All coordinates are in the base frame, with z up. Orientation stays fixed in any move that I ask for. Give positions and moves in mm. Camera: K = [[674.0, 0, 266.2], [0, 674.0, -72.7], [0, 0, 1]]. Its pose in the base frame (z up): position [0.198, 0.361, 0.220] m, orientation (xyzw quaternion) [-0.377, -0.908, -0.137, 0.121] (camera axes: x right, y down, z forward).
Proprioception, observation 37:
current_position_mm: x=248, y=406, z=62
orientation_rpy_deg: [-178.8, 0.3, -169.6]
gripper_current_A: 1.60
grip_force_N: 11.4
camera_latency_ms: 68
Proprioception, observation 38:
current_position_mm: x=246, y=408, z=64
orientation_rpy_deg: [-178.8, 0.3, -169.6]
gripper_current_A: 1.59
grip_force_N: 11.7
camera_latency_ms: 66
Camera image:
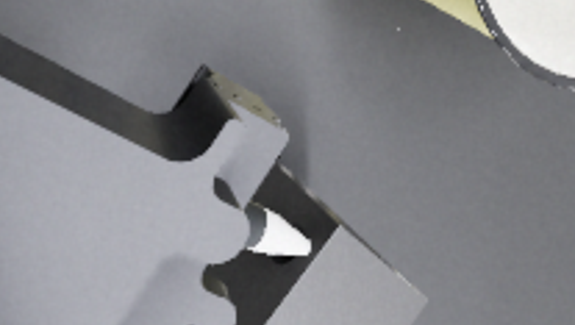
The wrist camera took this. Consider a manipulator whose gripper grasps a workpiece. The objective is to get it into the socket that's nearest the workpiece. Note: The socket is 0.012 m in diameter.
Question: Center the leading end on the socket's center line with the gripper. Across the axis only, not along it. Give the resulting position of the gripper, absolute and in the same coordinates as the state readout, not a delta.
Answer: x=250, y=408, z=55
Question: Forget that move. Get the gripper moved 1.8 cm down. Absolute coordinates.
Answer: x=246, y=408, z=46
